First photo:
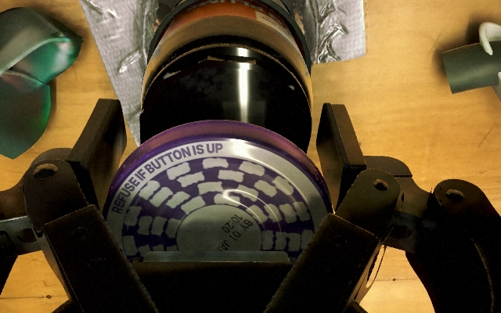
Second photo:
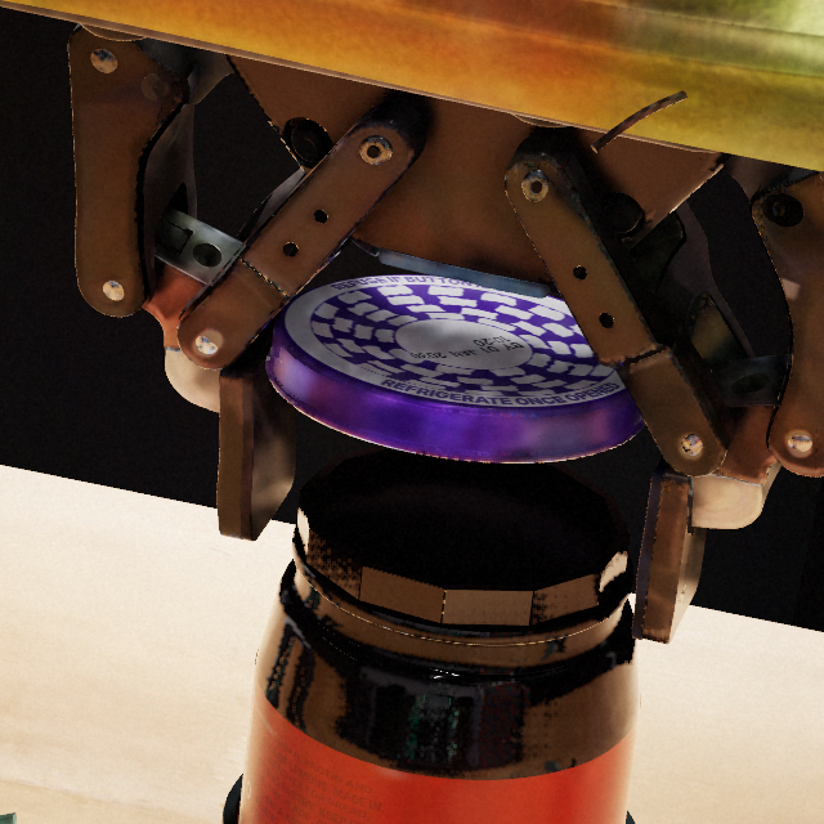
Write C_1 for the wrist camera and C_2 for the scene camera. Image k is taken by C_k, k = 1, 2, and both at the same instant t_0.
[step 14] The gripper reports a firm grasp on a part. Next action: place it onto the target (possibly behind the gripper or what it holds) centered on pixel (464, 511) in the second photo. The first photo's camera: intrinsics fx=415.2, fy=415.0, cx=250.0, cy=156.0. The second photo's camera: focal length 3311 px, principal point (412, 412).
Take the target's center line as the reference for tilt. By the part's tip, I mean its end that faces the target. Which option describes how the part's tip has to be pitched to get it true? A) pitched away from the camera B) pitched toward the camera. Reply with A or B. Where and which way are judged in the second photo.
A
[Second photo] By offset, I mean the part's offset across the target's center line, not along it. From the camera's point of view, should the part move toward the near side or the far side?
Toward the far side.
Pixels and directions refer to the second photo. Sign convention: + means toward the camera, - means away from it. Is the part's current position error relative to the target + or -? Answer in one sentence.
The error is +.
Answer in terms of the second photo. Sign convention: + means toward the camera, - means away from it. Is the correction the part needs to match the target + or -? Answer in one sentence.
The correction is -.
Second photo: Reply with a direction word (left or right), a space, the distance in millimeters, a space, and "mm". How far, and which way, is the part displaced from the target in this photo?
left 3.7 mm
